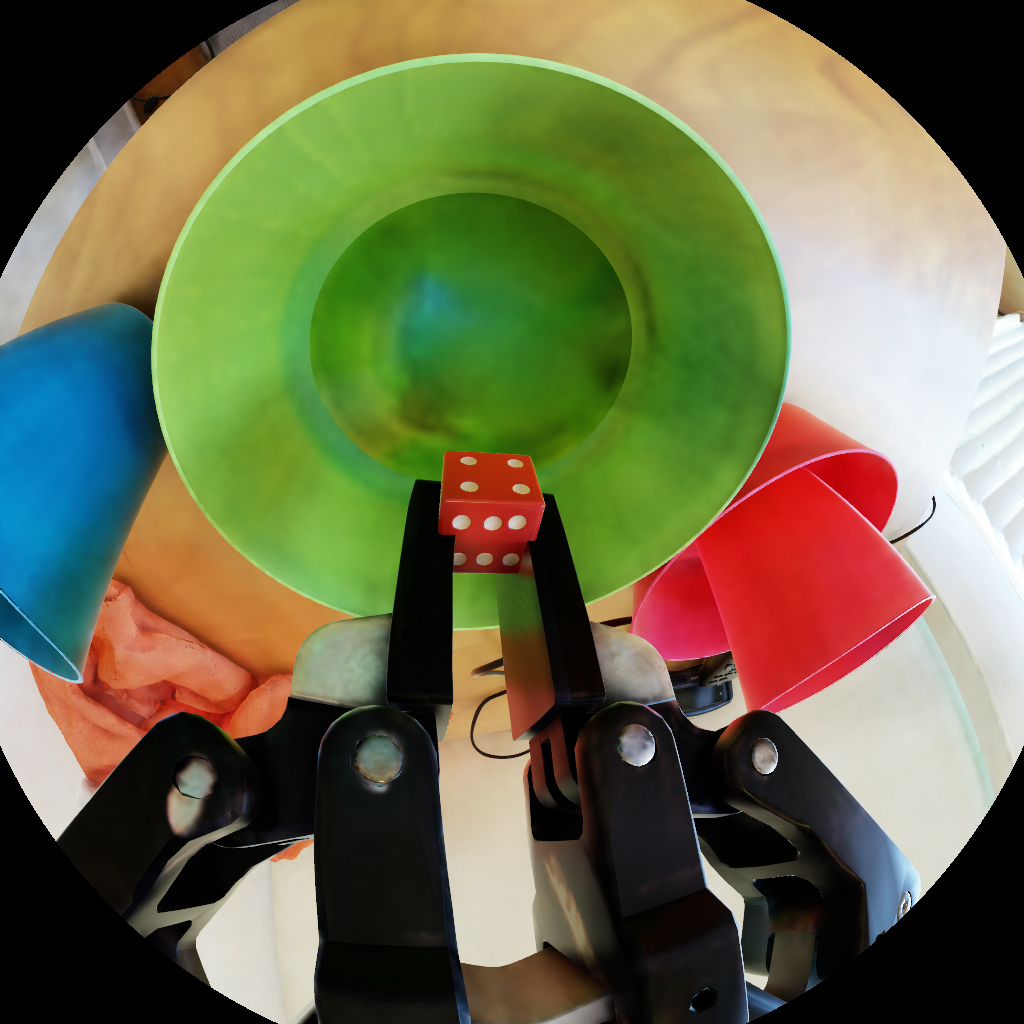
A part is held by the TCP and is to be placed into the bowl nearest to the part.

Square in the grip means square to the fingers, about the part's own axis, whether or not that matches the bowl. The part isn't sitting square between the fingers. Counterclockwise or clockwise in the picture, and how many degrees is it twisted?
Counterclockwise, 3.6°
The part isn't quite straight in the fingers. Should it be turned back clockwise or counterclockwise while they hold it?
It should be turned back clockwise, 3.6 degrees.
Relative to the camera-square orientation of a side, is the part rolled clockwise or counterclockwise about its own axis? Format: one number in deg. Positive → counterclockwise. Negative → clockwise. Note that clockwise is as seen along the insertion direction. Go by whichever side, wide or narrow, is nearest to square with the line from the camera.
-12.5
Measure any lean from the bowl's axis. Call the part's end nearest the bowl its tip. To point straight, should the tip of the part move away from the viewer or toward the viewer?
toward
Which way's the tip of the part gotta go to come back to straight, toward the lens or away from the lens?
Toward
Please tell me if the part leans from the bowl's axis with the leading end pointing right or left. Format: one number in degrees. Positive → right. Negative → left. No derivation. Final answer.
-1.3
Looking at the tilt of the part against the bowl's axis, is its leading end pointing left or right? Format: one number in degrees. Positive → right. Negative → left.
-1.3
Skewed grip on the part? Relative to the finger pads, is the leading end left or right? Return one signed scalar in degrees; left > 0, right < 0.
0.6
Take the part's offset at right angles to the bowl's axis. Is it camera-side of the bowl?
No.
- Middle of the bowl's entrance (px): (477,450)
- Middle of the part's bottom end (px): (482,486)
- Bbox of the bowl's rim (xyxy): [158, 62, 782, 626]
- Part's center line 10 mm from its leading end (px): (487,522)
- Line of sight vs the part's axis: 33.3°
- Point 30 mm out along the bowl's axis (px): (492,609)
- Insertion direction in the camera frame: [-0.12, -0.70, 0.71]
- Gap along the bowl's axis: 1 mm
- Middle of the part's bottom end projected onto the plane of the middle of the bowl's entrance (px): (482,483)
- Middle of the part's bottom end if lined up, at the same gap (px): (477,453)
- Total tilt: 7.6°
